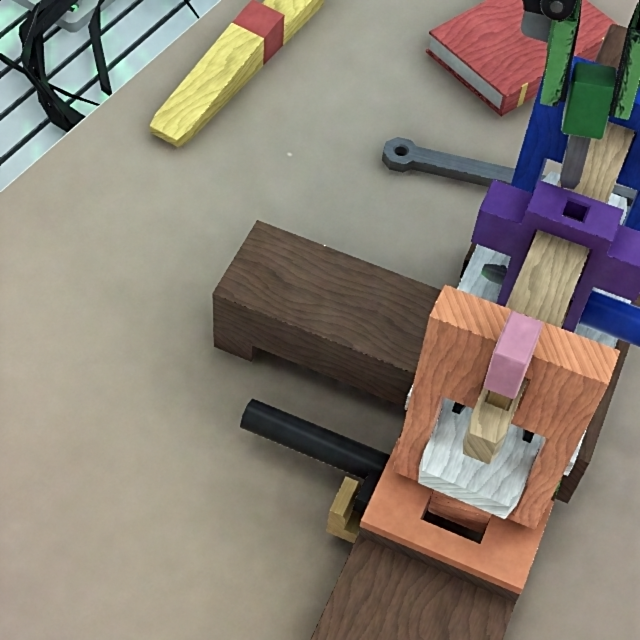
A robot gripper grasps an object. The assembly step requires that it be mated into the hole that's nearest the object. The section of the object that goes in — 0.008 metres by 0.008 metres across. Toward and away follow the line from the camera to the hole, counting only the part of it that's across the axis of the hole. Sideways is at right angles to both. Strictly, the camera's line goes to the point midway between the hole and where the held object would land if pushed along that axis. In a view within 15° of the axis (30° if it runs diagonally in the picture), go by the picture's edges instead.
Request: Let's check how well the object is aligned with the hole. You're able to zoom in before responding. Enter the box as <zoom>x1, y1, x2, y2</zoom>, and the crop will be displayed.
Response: <zoom>490, 100, 620, 230</zoom>
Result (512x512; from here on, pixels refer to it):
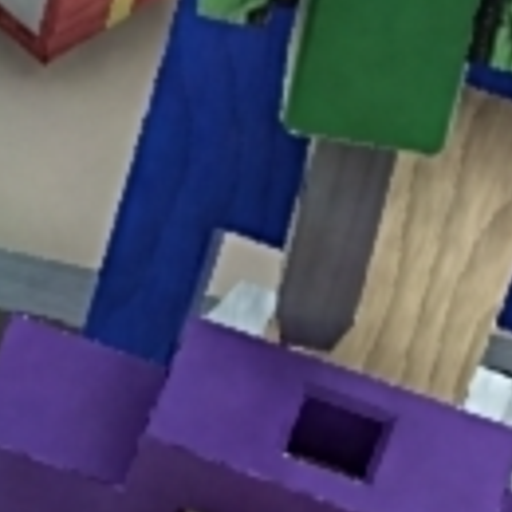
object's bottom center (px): (307, 335)
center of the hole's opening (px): (335, 432)
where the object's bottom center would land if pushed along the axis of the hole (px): (299, 358)
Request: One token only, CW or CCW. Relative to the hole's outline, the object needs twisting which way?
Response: CW
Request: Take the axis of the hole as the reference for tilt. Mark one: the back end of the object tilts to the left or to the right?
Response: left
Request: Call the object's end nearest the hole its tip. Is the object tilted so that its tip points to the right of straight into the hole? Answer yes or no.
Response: yes
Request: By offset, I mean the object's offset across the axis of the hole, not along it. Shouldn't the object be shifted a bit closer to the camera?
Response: Yes
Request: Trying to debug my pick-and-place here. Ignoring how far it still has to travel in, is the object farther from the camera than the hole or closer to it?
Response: Farther
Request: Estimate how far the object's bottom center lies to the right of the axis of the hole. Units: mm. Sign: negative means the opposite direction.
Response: -6.0
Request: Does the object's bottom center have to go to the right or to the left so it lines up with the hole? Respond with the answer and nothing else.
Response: right
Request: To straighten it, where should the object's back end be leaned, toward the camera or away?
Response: It should be leaned toward the camera.
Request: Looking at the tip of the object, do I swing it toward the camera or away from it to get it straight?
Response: Away
